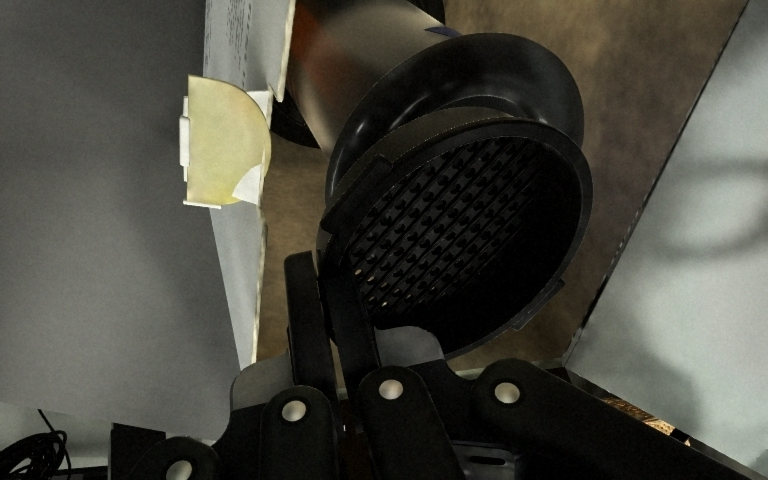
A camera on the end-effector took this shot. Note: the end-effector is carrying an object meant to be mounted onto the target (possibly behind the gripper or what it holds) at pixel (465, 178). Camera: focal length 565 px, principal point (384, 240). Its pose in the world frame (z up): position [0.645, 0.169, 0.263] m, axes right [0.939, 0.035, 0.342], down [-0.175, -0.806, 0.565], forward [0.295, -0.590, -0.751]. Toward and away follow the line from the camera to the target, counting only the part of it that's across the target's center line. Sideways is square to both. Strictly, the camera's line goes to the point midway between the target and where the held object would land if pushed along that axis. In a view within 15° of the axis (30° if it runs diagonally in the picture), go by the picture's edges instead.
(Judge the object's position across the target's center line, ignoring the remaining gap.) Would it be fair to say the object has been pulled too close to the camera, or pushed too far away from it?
pulled
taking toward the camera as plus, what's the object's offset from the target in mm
+11.3 mm
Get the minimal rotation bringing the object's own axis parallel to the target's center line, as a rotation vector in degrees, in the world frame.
[-1, 0, 0]
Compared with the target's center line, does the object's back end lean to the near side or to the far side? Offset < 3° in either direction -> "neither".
neither
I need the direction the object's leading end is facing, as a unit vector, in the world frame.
[-0.01, 0.01, -1.00]
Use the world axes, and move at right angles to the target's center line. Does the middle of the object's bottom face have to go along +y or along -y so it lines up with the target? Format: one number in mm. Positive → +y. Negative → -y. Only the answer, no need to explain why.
0.0
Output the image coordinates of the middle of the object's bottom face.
(433, 223)
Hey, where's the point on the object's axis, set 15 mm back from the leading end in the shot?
(459, 258)
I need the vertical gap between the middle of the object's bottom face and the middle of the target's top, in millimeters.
18.0 mm
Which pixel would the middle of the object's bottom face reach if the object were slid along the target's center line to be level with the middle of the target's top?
(407, 187)
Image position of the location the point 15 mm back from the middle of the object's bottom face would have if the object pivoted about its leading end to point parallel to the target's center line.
(459, 257)
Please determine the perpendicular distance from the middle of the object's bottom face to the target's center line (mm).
18.2 mm
